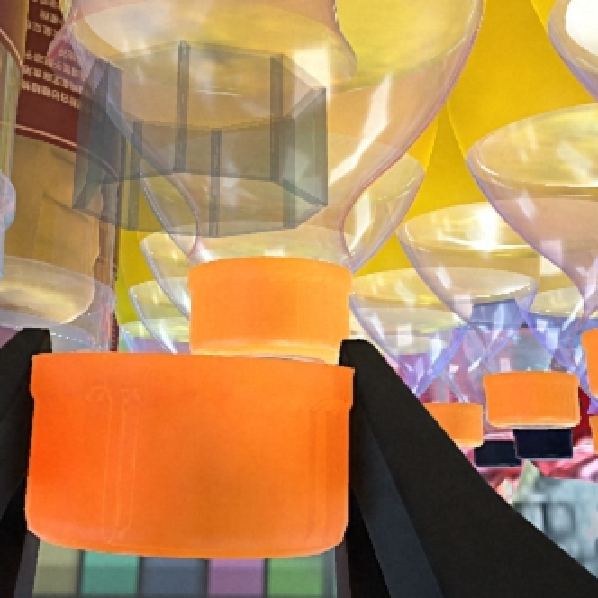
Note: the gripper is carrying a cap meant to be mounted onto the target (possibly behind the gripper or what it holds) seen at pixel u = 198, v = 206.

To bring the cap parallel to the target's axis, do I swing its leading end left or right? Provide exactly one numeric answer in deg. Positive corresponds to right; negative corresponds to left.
-1

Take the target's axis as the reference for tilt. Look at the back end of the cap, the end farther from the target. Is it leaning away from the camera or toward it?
Away

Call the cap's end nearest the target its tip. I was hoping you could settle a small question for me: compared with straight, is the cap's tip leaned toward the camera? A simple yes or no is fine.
Yes

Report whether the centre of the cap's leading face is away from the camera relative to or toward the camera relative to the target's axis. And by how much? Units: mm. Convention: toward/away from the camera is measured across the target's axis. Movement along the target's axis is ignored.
2.1 mm away

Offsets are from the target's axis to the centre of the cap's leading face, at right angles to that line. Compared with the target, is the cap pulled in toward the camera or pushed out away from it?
Pushed out

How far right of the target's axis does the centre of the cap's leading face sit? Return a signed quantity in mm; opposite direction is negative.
0.1

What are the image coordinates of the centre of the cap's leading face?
(194, 364)

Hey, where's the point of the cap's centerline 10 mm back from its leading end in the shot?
(188, 472)

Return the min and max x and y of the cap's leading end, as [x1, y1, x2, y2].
[31, 351, 355, 375]

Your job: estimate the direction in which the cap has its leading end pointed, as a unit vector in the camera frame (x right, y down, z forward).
[0.04, -0.95, 0.30]

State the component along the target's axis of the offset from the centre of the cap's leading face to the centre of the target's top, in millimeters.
15.5

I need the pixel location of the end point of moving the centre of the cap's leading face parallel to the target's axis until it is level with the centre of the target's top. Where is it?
(198, 212)
